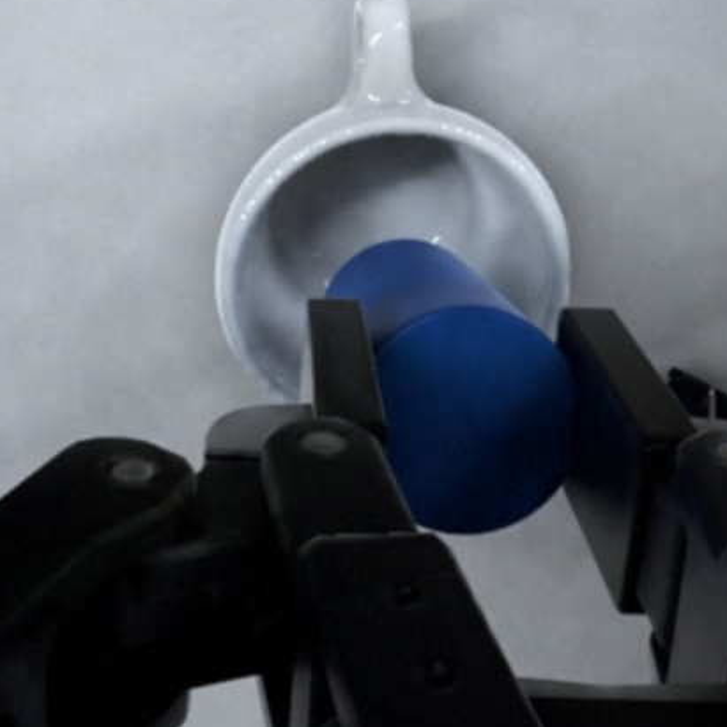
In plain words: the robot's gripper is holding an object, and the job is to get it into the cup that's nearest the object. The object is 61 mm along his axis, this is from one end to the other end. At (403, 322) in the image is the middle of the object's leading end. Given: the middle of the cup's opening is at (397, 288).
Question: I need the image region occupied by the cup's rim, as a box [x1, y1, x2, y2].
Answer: [237, 135, 556, 431]

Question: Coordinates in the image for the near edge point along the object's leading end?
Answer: (374, 243)

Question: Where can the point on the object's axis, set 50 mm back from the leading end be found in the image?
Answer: (453, 399)

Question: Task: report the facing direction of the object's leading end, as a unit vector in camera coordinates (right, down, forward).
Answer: [-0.03, -0.09, 1.00]

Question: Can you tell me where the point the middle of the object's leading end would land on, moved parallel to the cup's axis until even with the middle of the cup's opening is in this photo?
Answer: (398, 309)

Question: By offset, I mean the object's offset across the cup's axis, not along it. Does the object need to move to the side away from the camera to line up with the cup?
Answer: No

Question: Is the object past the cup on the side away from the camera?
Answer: Yes

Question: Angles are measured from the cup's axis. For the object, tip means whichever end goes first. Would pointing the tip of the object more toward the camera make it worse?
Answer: No

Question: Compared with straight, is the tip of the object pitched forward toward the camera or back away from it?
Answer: The tip is pitched back away from the camera.

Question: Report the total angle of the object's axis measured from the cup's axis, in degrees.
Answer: 12 deg
